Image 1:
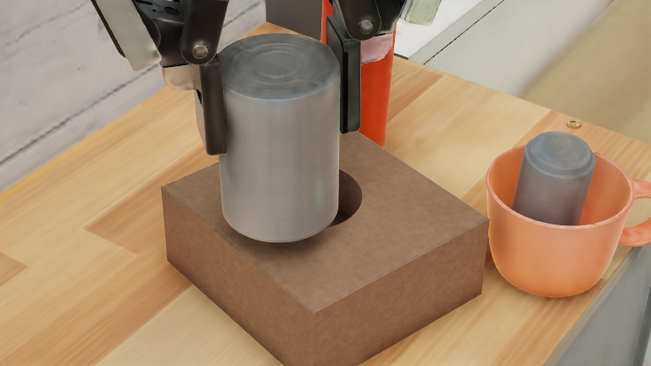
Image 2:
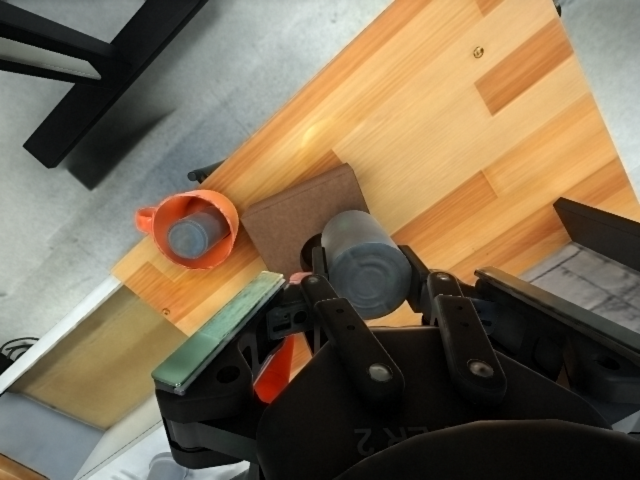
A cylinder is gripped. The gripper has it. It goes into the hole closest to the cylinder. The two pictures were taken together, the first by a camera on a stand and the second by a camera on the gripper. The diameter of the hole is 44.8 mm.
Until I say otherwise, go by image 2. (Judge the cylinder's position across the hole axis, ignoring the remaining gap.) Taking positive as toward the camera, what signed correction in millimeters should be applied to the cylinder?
-16.5 mm
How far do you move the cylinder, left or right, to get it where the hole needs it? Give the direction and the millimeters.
19.1 mm left
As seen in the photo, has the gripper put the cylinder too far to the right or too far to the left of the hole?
It has put it too far to the right.
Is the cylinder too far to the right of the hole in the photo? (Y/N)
Y
